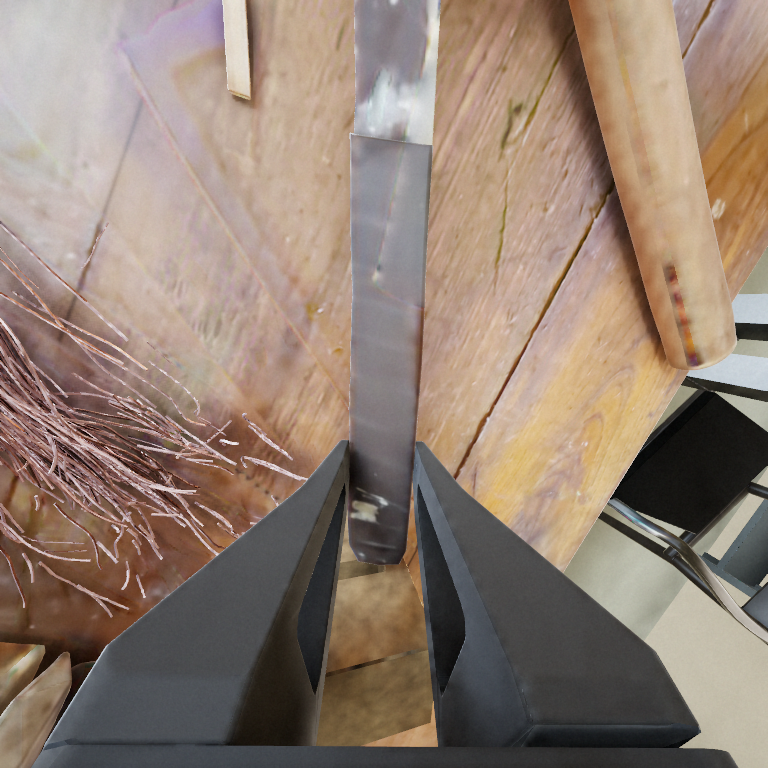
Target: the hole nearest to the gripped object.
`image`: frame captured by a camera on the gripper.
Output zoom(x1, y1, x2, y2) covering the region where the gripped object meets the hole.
zoom(250, 350, 500, 600)
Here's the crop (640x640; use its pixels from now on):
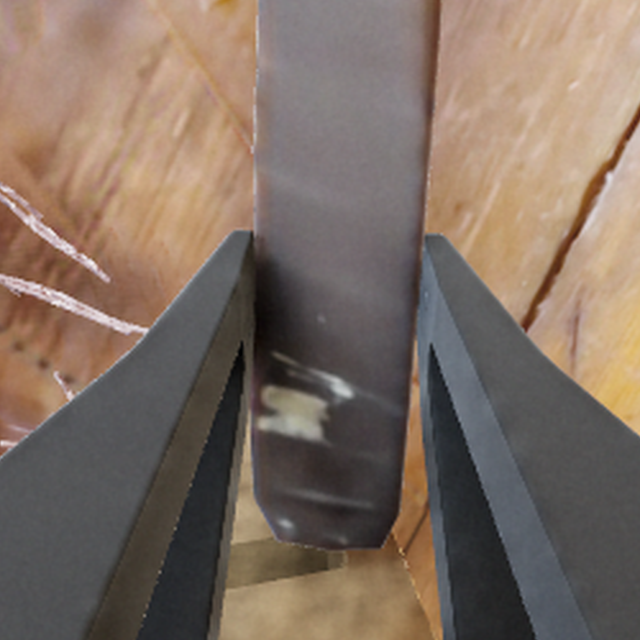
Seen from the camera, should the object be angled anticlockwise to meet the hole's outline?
Yes
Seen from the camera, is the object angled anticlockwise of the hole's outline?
No
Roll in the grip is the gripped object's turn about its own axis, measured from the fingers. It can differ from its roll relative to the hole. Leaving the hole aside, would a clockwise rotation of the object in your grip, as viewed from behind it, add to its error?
Yes
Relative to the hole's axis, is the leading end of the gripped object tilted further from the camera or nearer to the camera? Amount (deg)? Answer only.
0°
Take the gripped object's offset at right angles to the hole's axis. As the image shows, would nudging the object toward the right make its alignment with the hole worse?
Yes
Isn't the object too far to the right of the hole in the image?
Yes
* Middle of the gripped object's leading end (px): (321, 544)
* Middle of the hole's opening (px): (256, 561)
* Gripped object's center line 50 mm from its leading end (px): (332, 250)
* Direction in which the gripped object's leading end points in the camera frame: [-0.04, 0.97, 0.25]
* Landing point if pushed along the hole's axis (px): (320, 559)
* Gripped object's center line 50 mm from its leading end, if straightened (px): (333, 250)
